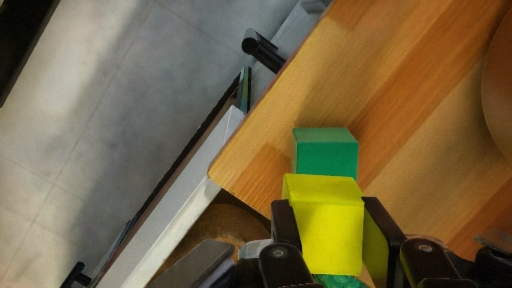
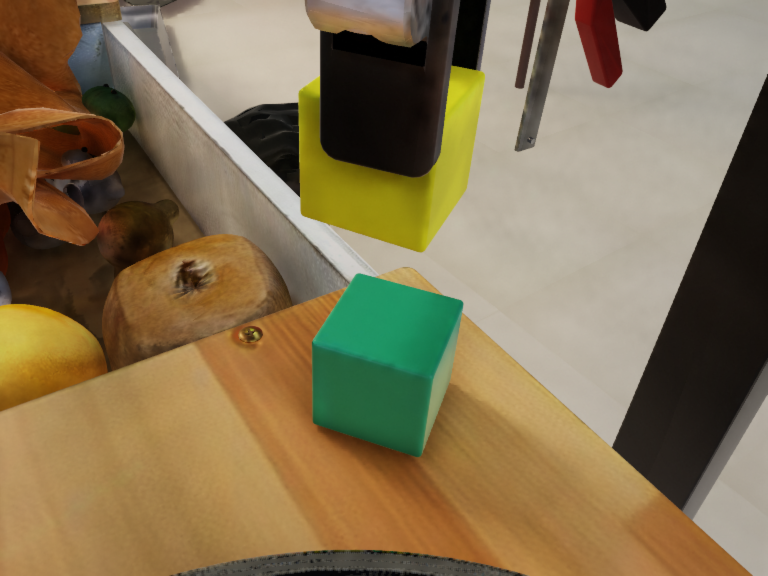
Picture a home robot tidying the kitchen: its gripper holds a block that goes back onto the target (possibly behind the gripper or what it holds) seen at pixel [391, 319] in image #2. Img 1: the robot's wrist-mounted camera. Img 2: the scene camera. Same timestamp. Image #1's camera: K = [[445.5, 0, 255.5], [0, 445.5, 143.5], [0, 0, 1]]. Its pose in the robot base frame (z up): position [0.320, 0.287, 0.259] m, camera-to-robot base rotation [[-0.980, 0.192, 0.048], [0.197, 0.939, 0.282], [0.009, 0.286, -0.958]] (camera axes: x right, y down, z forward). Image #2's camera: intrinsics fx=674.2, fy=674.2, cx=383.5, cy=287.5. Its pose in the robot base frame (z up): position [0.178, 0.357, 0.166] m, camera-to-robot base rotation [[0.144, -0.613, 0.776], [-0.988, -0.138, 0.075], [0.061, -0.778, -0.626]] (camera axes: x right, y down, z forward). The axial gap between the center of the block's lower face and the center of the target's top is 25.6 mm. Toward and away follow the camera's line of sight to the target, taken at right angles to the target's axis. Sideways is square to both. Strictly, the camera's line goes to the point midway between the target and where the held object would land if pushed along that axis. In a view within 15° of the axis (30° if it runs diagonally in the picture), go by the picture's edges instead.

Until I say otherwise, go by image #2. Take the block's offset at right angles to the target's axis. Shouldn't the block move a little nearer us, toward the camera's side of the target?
Yes
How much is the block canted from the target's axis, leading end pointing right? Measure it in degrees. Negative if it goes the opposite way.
0
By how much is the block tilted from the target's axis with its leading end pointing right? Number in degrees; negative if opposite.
0
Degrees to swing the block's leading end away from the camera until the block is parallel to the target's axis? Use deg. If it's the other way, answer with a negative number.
-1
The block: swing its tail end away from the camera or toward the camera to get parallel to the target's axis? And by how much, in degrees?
1 degree away
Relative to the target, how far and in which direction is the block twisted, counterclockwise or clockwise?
It's twisted 4° clockwise.
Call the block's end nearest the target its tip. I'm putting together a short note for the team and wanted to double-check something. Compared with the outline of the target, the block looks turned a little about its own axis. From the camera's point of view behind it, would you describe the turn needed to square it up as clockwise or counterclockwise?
Counterclockwise
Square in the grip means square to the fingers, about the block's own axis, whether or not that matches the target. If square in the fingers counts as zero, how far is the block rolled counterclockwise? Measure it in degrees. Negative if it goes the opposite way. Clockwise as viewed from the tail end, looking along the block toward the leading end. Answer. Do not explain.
-5
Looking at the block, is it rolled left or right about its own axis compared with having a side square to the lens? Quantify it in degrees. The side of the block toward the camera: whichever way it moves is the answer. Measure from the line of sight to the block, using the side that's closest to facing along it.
21 degrees left
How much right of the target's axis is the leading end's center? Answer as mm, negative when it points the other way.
-3.3
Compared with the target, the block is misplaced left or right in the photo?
Left
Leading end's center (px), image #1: (314, 206)
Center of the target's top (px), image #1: (327, 172)
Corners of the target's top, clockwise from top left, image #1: (297, 143), (359, 142), (355, 199), (296, 200)
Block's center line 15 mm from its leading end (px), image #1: (320, 222)
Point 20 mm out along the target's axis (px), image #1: (334, 188)
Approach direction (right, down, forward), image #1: [-0.01, -0.29, 0.96]
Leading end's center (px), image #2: (386, 203)
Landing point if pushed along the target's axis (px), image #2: (380, 290)
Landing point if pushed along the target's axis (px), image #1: (307, 184)
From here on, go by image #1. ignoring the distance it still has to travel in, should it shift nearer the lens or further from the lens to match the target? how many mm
nearer the lens, 2.3 mm
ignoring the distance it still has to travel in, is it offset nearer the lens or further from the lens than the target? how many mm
further from the lens, 2.3 mm
